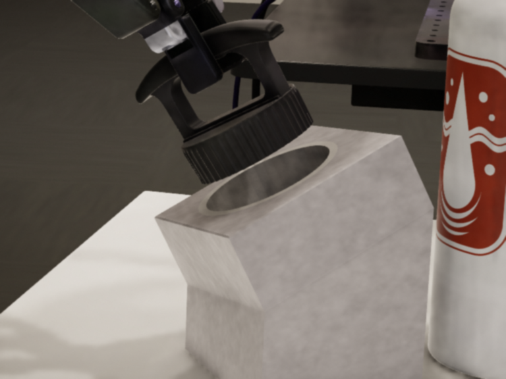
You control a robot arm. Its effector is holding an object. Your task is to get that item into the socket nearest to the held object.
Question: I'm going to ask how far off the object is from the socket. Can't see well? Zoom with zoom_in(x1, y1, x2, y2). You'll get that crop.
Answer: zoom_in(150, 0, 410, 260)
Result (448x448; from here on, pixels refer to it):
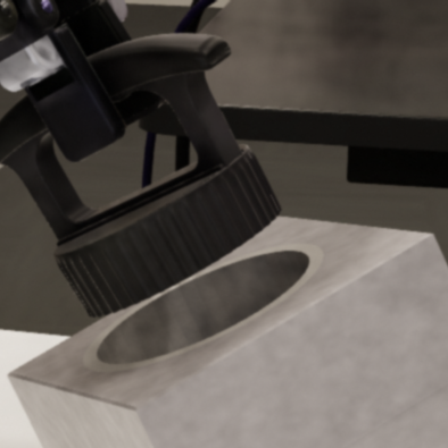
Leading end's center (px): (185,262)
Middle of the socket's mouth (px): (202,306)
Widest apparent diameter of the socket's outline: 233 px
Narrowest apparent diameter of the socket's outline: 59 px
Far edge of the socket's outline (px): (190,280)
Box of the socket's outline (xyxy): [97, 250, 309, 363]
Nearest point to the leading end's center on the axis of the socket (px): (182,263)
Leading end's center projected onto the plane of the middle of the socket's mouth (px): (206,305)
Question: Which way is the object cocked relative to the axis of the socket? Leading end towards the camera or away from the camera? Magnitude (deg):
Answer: 6.0° towards
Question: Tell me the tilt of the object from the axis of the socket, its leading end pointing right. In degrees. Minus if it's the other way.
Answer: 4.0
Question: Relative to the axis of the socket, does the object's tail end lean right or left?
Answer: Left
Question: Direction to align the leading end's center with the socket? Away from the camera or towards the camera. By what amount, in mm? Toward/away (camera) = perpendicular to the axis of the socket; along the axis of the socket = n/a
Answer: 0.6 mm away
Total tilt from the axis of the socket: 7.2°
